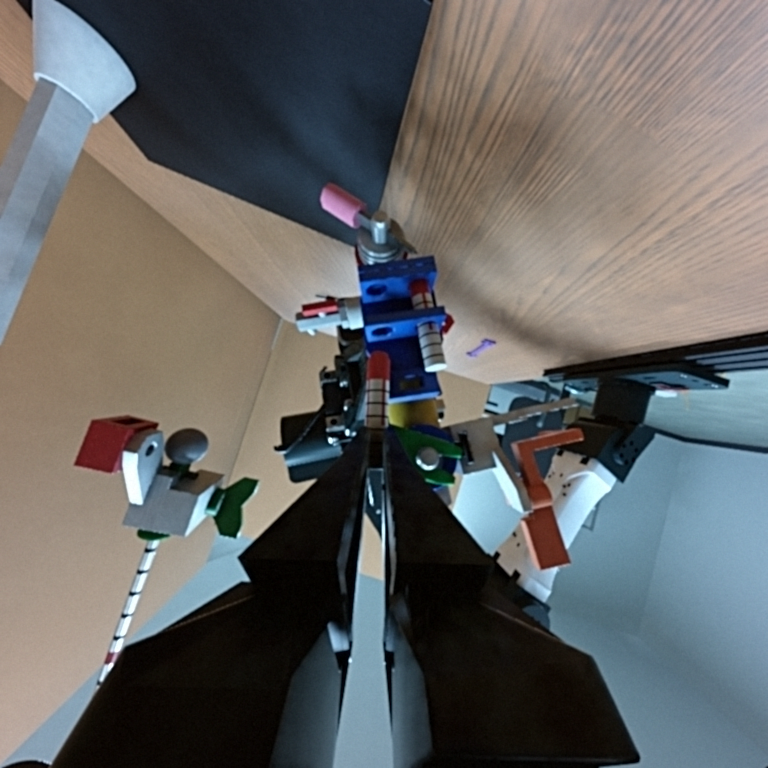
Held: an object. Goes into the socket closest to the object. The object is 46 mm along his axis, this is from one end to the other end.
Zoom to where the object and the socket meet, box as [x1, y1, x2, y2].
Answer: [260, 260, 450, 450]
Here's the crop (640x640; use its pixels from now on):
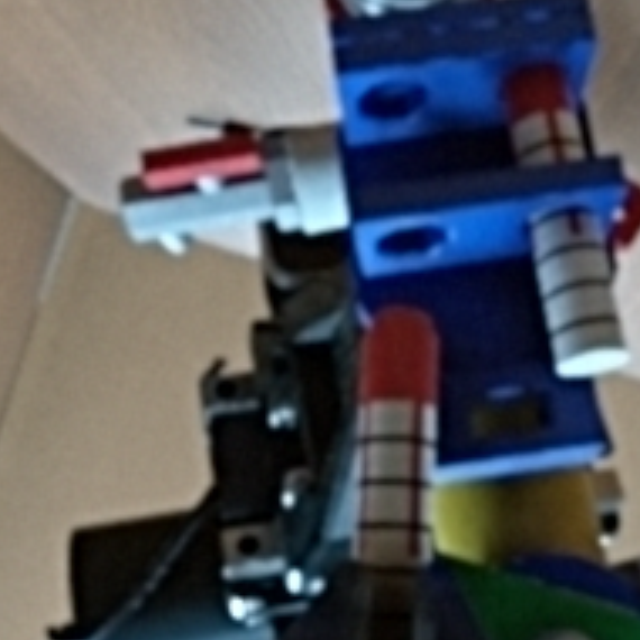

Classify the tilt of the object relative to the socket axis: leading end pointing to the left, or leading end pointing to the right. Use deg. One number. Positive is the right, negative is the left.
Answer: 10

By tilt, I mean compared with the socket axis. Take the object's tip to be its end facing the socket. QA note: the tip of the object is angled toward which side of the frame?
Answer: Right

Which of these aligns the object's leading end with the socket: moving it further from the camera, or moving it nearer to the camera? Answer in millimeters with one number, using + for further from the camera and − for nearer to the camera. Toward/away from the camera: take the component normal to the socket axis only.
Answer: 6

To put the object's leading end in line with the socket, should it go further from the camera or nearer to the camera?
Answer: further

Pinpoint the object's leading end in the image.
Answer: (401, 315)

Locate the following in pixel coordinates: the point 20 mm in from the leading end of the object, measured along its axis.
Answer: (395, 474)

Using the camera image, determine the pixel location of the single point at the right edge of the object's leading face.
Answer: (432, 315)

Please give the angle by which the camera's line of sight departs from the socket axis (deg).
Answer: 67

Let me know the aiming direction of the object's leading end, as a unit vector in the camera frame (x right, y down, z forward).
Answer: [0.03, -0.98, 0.21]

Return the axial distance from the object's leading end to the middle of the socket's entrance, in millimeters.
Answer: 12

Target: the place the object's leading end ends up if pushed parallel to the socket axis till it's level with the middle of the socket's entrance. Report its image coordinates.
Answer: (387, 226)

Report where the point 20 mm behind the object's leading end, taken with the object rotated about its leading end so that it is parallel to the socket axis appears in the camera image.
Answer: (425, 473)
